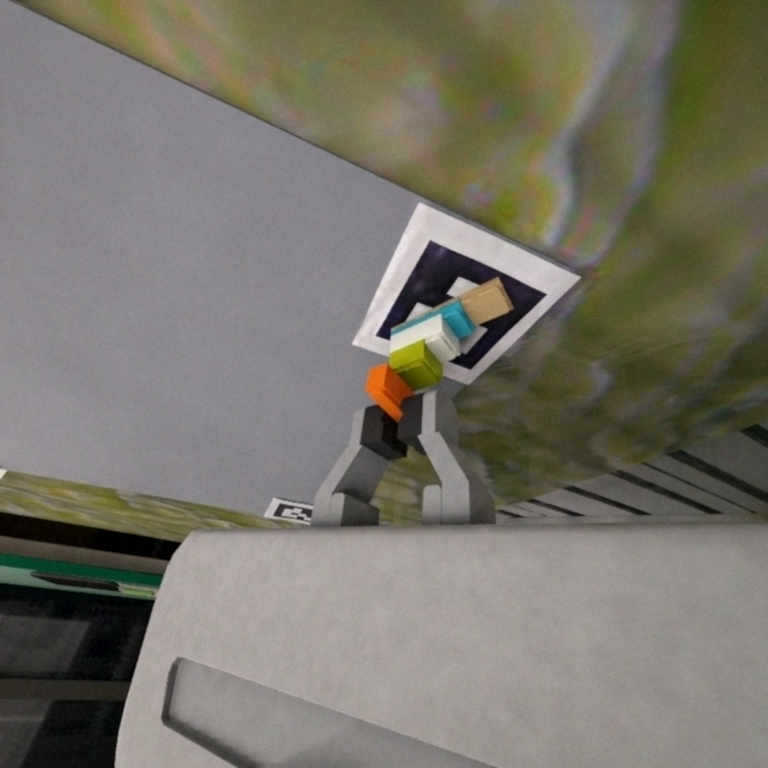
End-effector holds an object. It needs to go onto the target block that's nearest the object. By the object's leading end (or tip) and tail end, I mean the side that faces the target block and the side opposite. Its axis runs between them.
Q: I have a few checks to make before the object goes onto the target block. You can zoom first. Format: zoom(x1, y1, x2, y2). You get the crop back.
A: zoom(340, 340, 450, 450)
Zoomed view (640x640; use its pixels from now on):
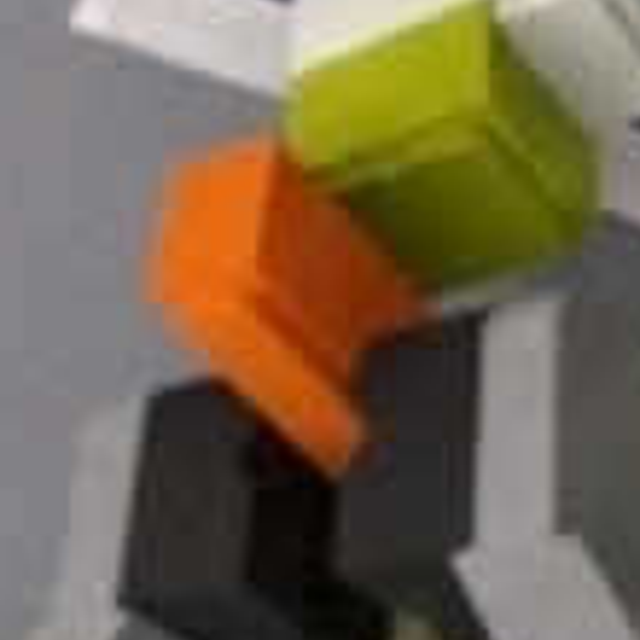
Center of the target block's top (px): (444, 228)
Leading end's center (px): (357, 292)
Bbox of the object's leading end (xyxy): [173, 134, 520, 424]
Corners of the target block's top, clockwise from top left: (300, 204), (483, 134), (586, 251), (410, 311)
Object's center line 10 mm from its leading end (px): (338, 419)
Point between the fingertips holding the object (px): (381, 365)
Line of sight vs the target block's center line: 51°
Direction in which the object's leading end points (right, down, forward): [0.15, -0.80, 0.59]
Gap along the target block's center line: 4.5 mm
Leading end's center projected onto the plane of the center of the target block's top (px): (359, 240)
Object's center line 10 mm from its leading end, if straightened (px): (352, 419)
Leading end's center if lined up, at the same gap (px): (443, 281)

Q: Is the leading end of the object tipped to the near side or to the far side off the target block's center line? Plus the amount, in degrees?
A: Near side, 1°

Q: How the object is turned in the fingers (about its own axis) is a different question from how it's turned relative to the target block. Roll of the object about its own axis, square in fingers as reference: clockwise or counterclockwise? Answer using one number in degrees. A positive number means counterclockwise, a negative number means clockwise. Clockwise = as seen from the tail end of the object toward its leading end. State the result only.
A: 0

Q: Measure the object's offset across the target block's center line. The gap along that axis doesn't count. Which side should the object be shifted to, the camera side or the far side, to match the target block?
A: The camera side, 1.5 mm.

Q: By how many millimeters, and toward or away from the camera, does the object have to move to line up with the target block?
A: 1.5 mm toward the camera.
